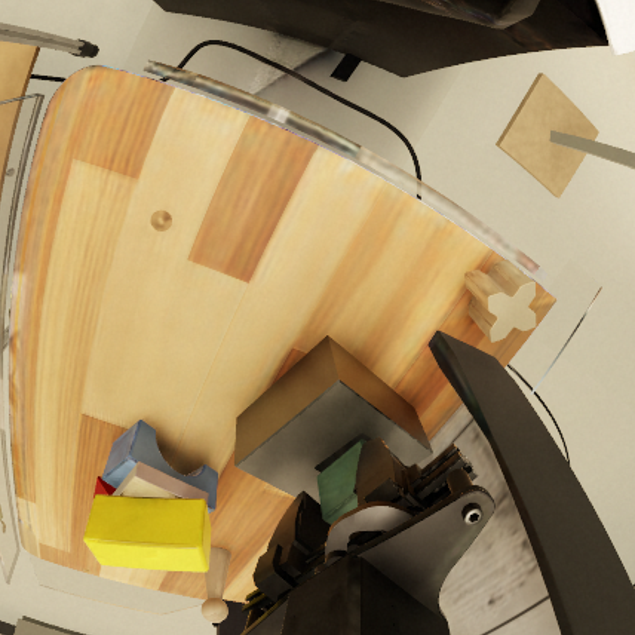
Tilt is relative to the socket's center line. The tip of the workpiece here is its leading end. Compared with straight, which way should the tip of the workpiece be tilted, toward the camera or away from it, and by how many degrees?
Toward the camera, 11.7°
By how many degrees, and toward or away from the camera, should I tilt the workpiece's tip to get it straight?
11.7 degrees, toward the camera.
